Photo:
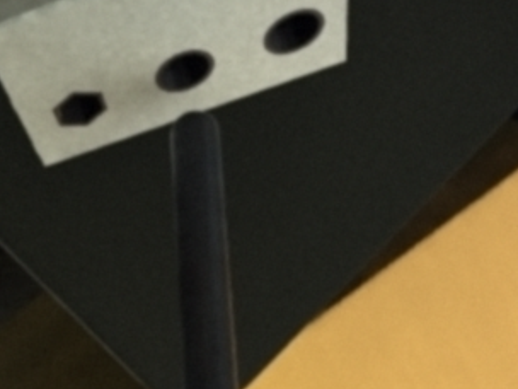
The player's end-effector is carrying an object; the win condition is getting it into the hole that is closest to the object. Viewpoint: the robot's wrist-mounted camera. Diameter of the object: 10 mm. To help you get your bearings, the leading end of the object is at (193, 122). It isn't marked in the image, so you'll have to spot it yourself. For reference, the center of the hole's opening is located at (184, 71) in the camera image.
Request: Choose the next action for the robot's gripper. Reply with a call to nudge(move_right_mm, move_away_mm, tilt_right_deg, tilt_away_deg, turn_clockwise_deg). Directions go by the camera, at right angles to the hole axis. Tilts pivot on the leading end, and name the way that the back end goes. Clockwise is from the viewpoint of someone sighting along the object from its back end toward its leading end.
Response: nudge(1.0, -2.1, 9, 13, 0)
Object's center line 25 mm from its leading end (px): (199, 217)
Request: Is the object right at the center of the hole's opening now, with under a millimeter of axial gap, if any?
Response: No
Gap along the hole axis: 10.6 mm
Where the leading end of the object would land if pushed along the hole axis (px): (181, 79)
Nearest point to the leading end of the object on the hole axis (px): (196, 115)
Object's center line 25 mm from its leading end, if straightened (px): (223, 228)
